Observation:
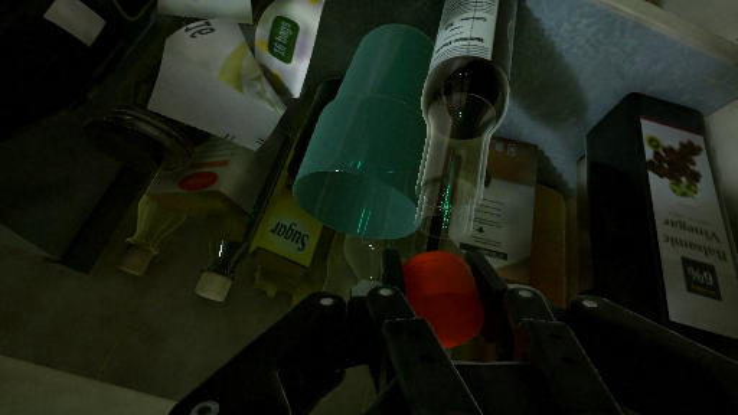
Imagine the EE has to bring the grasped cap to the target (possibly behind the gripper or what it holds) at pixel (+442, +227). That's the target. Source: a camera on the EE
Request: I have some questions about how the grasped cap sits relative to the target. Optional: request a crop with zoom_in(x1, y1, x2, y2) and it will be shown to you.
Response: zoom_in(330, 140, 550, 360)
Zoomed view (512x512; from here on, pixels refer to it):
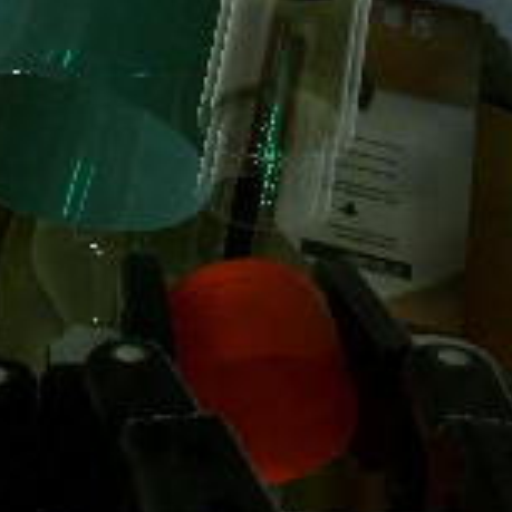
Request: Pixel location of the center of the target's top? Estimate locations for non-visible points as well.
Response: (261, 202)
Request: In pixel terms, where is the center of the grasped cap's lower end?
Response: (240, 325)
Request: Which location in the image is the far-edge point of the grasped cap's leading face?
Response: (241, 387)
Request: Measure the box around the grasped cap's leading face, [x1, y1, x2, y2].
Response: [153, 257, 328, 387]
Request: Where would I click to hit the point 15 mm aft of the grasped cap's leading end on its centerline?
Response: (253, 389)
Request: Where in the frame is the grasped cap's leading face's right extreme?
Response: (327, 327)
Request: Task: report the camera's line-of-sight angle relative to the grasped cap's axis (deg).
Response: 44°
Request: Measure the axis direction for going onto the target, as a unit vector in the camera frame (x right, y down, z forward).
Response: [0.24, -0.85, 0.46]
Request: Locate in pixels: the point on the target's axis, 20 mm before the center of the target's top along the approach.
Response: (245, 296)
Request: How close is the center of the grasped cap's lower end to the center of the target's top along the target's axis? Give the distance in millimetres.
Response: 26.7 mm
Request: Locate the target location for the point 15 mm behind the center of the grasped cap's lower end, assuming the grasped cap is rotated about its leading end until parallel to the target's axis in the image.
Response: (226, 407)
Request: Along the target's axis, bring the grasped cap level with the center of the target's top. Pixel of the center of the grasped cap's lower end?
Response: (262, 195)
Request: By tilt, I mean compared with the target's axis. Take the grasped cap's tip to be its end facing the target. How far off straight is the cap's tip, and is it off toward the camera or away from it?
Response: 28°, away from the camera
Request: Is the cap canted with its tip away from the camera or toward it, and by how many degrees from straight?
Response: Tip away from the camera, 28°
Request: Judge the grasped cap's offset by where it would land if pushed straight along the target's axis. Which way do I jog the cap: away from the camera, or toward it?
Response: away
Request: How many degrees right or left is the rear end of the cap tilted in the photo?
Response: 15° right.
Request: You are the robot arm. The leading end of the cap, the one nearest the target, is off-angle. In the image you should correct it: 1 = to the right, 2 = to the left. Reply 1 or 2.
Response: 1
